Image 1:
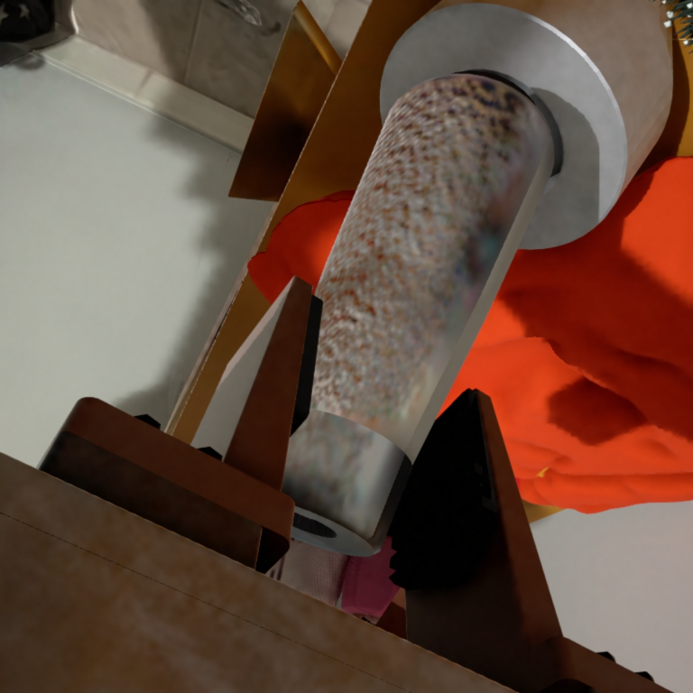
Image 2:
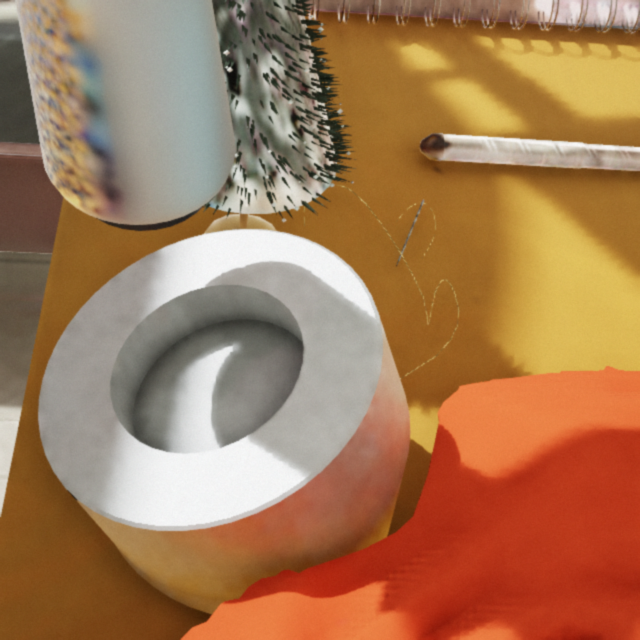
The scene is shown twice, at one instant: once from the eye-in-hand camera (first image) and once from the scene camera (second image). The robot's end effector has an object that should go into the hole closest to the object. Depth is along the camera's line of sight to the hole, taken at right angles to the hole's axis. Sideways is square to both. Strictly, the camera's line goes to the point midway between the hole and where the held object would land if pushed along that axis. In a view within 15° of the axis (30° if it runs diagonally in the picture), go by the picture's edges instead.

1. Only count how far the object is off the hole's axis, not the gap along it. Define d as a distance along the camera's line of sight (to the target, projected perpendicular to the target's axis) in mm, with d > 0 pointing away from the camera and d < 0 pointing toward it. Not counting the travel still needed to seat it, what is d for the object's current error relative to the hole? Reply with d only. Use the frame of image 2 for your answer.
30
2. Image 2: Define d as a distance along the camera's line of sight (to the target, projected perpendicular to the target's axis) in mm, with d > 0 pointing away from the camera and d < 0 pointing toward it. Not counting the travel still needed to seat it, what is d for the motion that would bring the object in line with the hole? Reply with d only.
-30
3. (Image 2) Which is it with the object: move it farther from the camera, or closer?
Move it closer to the camera, 30 mm.
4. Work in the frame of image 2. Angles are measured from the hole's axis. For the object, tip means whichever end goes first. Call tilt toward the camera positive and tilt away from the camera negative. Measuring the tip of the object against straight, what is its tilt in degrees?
-7°
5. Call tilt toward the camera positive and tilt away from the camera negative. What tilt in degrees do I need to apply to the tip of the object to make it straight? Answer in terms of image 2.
+7°
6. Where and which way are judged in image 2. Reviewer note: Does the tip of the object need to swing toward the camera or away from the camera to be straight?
The tip needs to swing 7° toward the camera.
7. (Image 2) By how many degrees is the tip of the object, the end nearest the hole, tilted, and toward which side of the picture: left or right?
13° to the left
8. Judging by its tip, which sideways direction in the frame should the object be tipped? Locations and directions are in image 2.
Right
